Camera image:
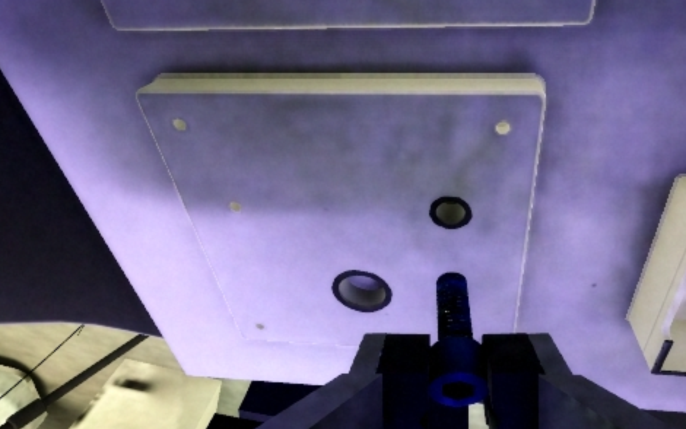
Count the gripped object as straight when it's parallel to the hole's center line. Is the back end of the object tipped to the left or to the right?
right
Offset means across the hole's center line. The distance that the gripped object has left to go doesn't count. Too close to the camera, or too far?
Too far.
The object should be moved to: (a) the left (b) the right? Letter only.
a
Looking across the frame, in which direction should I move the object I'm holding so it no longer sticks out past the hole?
To the left.
